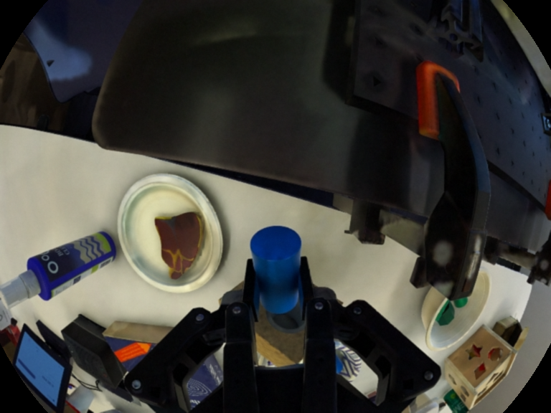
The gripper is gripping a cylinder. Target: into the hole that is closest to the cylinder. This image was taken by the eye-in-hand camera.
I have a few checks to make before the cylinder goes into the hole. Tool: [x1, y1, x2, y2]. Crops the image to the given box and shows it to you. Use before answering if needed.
[200, 230, 350, 380]
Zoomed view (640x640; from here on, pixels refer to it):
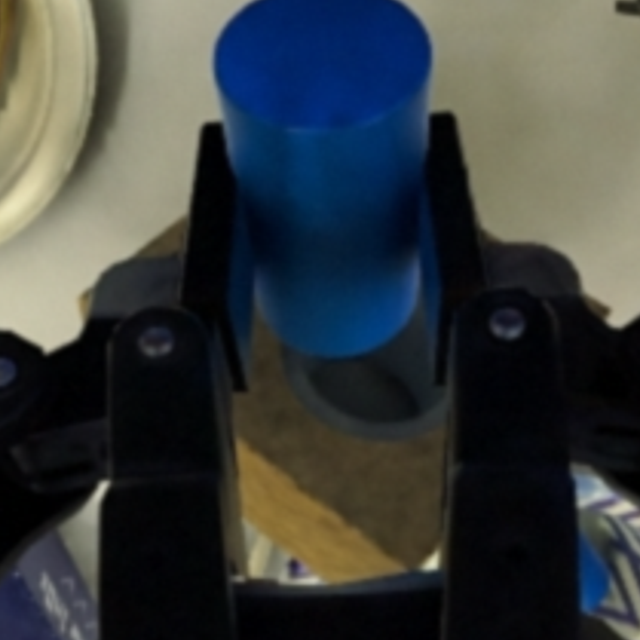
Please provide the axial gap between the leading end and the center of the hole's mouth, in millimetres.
20.7 mm
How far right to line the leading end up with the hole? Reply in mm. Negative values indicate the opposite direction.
11.3
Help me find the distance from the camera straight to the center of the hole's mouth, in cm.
18.4 cm
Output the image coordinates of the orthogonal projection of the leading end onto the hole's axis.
(398, 301)
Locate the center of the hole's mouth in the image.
(380, 352)
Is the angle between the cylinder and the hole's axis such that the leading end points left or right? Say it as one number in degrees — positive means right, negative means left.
9
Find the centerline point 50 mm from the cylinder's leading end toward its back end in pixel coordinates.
(323, 100)
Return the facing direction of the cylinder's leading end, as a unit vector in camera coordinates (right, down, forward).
[0.05, 0.83, 0.56]
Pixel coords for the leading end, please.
(336, 288)
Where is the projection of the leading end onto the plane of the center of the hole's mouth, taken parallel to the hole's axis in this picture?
(323, 340)
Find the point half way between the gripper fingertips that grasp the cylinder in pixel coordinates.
(330, 157)
